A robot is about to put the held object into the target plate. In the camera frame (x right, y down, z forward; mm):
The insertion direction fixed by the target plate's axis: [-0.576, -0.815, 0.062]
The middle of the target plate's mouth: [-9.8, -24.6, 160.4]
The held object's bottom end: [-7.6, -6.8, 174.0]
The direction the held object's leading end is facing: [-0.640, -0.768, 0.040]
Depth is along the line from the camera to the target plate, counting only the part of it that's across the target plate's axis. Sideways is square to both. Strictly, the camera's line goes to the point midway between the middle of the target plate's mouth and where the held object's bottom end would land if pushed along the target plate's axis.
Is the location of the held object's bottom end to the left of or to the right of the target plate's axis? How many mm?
9 mm left
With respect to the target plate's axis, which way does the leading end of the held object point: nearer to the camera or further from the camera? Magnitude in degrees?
1 degree nearer
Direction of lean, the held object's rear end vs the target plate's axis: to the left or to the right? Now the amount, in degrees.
5 degrees right
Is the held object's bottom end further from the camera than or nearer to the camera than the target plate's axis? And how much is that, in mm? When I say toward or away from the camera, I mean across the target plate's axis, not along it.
14 mm further
